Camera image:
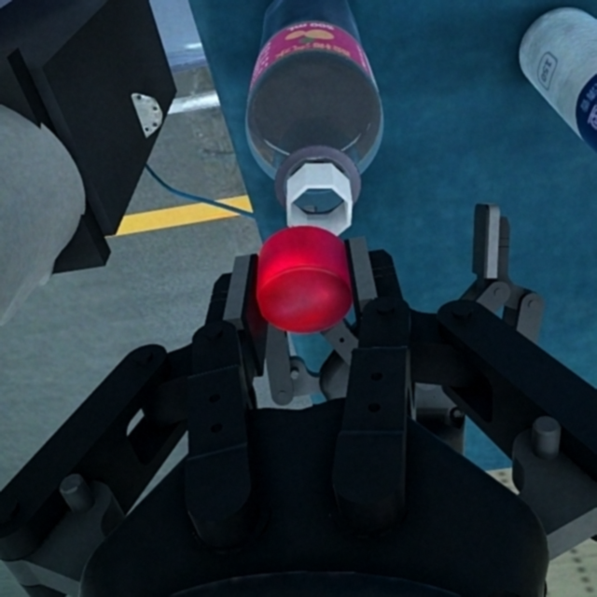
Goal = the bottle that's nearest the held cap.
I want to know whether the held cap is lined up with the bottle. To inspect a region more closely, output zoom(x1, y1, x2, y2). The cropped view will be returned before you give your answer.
zoom(200, 120, 400, 320)
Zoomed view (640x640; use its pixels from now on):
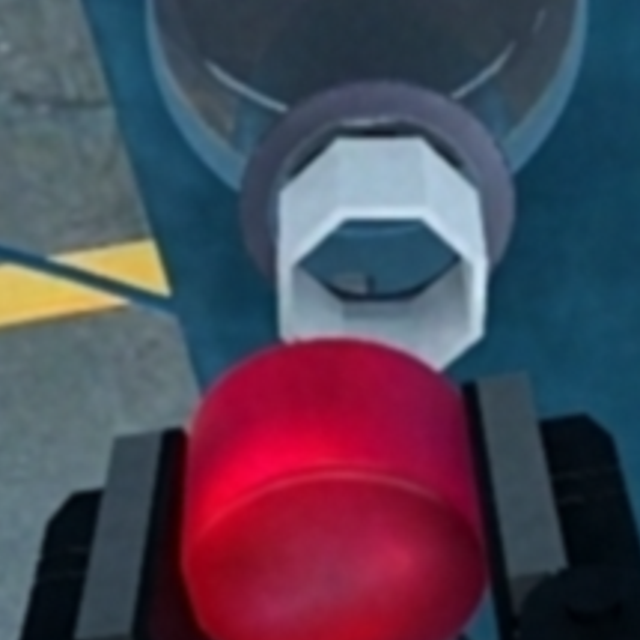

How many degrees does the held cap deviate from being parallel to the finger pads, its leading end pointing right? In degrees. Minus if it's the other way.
1

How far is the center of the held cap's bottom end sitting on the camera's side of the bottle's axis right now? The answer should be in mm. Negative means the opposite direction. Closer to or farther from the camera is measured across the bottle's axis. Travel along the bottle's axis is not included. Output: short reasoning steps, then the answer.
Leading end at (332, 455), bottle at (381, 299)
Gap along the axis ≈ 23.1 mm
Pushed straight on, it lands at (330, 335)
Its miss has a component of 34.2 px away from the camera
Scale that way ≈ 7.75 px/mm
Offset = 34.2 / 7.75 = 4.4 mm
=> -4.4

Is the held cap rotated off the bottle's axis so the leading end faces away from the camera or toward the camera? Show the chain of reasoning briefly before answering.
If it were straight, the held cap would be seen about 36° from end-on
It's seen about 40° from end-on
Its tail end leans 40 - 36 = 4° away from the camera, so its leading end points toward the camera
=> Toward

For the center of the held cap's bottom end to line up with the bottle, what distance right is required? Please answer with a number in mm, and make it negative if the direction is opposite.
5.8

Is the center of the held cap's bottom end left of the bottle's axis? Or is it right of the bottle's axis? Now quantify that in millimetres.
Left, 5.8 mm
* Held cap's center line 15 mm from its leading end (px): (335, 555)
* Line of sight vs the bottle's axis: 31°
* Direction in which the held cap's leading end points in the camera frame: [-0.01, -0.68, 0.73]
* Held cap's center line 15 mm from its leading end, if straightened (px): (333, 546)
